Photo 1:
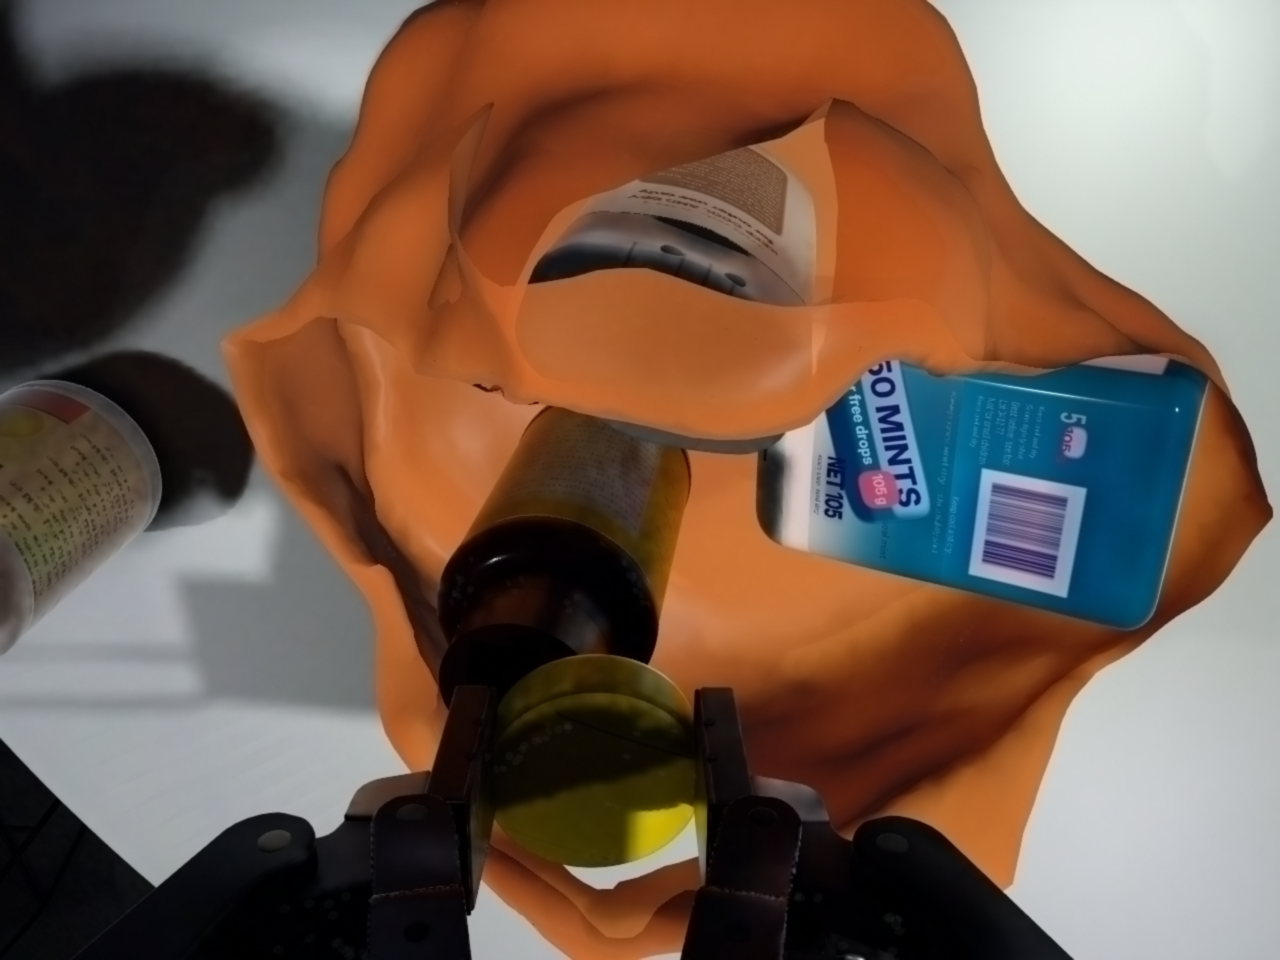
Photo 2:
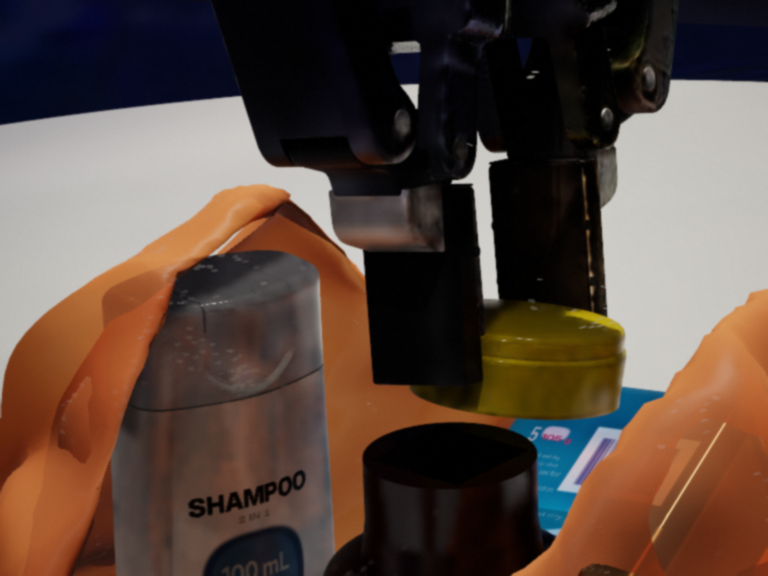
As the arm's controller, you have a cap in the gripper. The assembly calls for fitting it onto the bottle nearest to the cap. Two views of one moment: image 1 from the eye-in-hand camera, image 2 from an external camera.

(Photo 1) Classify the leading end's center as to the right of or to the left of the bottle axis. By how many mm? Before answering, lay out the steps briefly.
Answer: Leading end at (593, 737), bottle at (517, 691)
Gap along the axis ≈ 6.9 mm
Pushed straight on, it lands at (600, 714)
Its miss has a component of 85.7 px to the right
Scale that way ≈ 4.98 px/mm
Offset = 85.7 / 4.98 = 17.2 mm
=> right, 17.2 mm
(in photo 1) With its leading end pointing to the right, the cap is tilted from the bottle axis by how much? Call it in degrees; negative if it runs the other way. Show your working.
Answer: Leading end at (593, 737)
10 mm back along its center line: (594, 773)
If it were straight, that would be at (584, 773)
The difference has a component of 10.0 px to the right
At about 5.36 px/mm, that's 10.0 / 5.36 = 1.9 mm
Its back end leans asin(1.9 / 10) = 11° that way, so its leading end points to the left
=> -11
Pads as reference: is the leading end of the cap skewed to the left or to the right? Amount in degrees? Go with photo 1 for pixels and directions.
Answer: left, 2°
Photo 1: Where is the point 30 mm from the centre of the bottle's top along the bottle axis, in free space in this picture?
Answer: (475, 797)
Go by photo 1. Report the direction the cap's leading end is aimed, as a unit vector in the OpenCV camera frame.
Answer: [-0.05, -0.46, 0.89]
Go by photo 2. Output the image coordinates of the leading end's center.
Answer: (514, 395)
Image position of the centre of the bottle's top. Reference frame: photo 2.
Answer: (449, 454)
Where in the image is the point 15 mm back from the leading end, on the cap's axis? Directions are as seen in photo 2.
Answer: (521, 318)
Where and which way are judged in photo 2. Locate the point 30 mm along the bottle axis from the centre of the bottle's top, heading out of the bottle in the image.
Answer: (445, 303)
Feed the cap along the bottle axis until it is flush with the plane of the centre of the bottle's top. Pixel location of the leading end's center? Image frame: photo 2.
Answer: (514, 429)
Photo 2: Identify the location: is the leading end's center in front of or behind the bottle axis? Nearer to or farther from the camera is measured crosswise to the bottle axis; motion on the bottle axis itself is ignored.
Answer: behind
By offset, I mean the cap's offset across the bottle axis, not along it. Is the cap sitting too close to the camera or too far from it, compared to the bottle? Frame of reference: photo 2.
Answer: Too far
